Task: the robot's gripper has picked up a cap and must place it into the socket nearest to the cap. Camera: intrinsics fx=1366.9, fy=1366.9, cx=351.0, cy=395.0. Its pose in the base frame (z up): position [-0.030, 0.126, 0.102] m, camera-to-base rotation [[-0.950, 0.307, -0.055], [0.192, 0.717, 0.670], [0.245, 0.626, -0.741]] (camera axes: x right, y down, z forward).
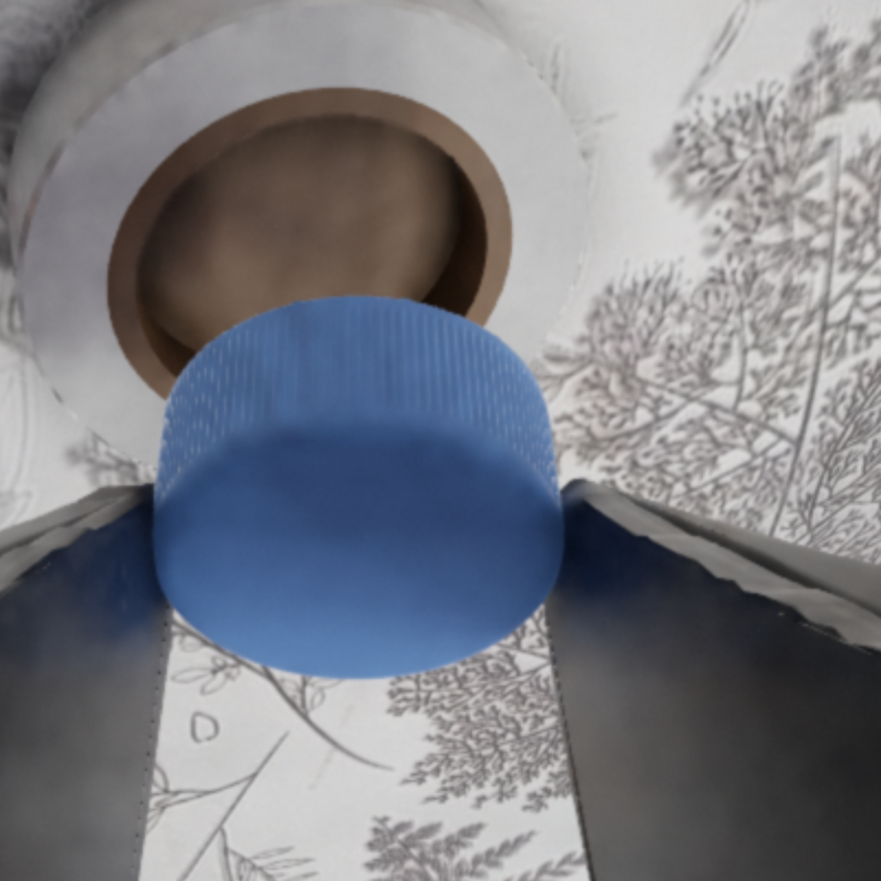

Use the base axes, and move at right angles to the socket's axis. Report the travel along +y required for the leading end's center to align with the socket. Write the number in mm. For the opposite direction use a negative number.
2.1
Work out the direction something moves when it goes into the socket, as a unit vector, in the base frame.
[0.00, 0.00, -1.00]
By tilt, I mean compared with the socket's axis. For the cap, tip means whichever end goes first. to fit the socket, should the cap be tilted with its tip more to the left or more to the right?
left
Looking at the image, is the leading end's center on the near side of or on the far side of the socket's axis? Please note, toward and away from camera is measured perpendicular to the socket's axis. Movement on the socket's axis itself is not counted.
near side
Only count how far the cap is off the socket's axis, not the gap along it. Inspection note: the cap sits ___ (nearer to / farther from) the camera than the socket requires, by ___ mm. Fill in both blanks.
Nearer to, 2.3 mm
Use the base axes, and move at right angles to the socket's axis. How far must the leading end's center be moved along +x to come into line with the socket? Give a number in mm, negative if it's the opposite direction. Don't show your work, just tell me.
-2.2
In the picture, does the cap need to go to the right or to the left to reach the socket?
It needs to go to the right.
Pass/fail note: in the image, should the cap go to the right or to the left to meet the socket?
To the right
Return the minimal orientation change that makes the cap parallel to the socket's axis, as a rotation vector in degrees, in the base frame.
[2, -14, 0]
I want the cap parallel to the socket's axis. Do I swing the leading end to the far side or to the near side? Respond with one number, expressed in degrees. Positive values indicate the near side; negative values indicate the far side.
-1
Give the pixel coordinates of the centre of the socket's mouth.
[315, 277]
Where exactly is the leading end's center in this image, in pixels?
[355, 439]
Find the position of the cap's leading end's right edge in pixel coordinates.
[546, 401]
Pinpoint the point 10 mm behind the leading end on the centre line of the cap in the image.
[357, 531]
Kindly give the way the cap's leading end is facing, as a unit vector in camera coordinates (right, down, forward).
[-0.01, -0.71, 0.71]
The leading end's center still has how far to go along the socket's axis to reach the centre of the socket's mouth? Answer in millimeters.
26.0 mm
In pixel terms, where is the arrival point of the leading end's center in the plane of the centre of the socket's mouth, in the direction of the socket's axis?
[290, 267]
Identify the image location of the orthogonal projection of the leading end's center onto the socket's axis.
[384, 448]
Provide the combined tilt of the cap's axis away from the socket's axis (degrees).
14
